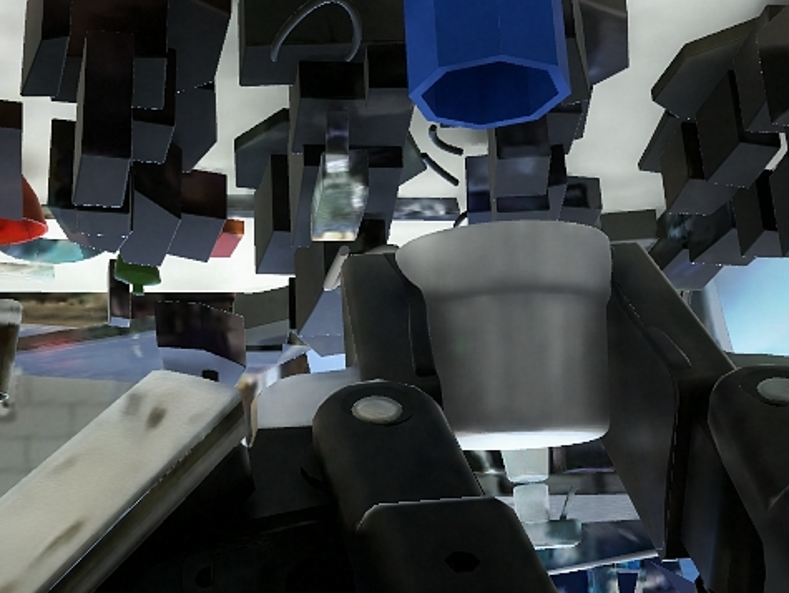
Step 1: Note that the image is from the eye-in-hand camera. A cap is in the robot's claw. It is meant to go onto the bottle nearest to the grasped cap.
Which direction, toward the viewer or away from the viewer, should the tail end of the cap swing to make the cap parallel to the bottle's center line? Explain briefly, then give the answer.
Leading end at [500, 247]
20 mm back along its center line: [514, 414]
If it were straight, that would be at [513, 411]
The difference has a component of 4.9 px away from the viewer
At about 2.11 px/mm, that's 4.9 / 2.11 = 2.3 mm
Its tail end leans asin(2.3 / 20) = 7° that way, so its leading end points toward the viewer
=> toward
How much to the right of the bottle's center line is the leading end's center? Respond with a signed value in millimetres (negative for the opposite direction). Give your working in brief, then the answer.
Leading end at [500, 247], bottle at [490, 94]
Gap along the axis ≈ 20.6 mm
Pushed straight on, it lands at [488, 94]
Its miss has a component of 1.3 px to the left
Scale that way ≈ 8.08 px/mm
Offset = 1.3 / 8.08 = 0.2 mm
=> -0.2
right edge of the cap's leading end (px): [609, 239]
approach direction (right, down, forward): [-0.02, -0.93, 0.37]
